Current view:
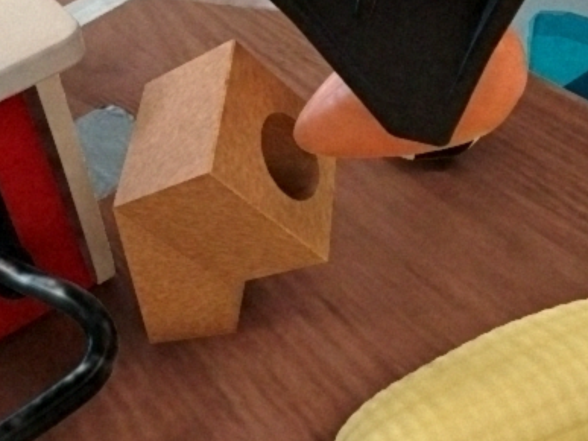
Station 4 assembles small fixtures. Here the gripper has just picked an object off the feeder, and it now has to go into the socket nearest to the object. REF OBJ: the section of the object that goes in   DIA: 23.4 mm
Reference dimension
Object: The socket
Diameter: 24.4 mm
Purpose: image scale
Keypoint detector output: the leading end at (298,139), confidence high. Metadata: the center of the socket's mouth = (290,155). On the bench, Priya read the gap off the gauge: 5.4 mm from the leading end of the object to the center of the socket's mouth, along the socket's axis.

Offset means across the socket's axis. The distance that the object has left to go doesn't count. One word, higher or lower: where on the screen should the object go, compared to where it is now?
lower
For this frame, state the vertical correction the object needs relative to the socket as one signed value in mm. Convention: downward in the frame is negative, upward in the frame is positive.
-3 mm
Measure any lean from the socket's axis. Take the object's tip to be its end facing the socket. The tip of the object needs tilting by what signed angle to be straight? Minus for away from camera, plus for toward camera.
+2°
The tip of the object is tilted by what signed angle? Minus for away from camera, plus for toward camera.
-2°
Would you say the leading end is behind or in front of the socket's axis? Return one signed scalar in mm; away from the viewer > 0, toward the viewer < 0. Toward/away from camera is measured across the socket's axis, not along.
-2
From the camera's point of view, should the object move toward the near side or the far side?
Toward the far side.
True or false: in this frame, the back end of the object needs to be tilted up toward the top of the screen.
False
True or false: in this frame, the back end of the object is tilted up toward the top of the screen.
True
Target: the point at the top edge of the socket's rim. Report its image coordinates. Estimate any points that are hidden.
(273,112)
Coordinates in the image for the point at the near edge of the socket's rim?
(265,165)
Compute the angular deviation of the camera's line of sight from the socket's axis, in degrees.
57°
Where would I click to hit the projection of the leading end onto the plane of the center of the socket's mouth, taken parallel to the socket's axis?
(281,146)
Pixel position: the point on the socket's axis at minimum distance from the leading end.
(307,149)
